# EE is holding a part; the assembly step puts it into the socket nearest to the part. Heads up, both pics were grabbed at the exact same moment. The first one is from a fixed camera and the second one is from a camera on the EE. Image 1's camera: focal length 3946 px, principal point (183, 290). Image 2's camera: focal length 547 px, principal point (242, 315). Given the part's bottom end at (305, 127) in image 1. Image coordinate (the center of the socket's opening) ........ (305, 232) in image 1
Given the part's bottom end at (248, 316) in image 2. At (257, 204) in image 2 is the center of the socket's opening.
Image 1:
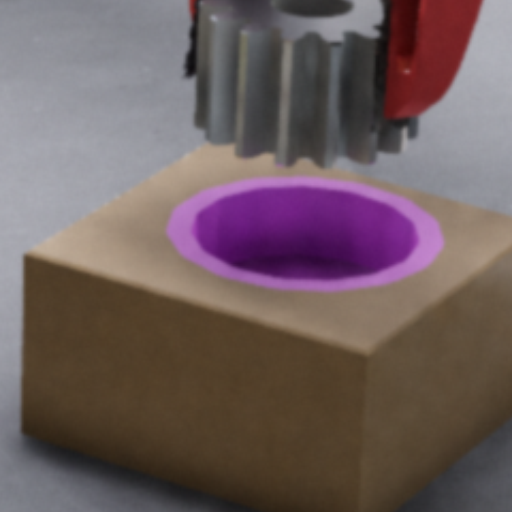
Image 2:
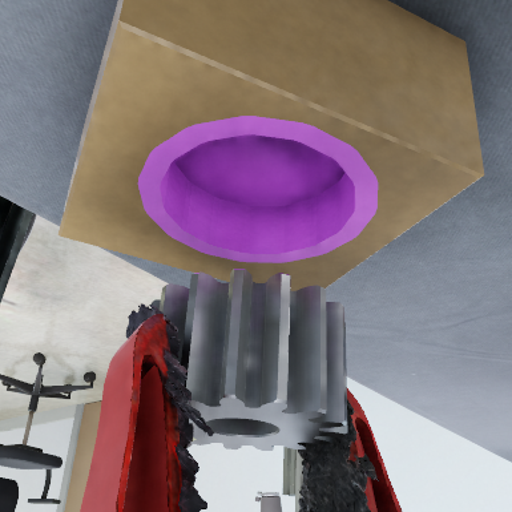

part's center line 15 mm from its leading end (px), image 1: (309, 53)
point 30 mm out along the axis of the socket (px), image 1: (312, 88)
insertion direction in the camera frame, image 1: [-0.03, 0.90, 0.43]
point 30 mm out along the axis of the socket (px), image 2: (249, 325)
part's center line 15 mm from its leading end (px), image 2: (244, 381)
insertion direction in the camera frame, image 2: [0.07, -0.91, 0.41]
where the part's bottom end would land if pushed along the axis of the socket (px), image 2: (254, 221)
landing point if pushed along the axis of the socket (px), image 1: (299, 246)

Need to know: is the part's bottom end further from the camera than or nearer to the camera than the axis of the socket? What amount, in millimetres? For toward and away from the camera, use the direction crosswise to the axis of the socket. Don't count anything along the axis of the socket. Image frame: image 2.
7.1 mm further

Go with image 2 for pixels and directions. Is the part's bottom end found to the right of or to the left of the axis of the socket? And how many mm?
0.3 mm left
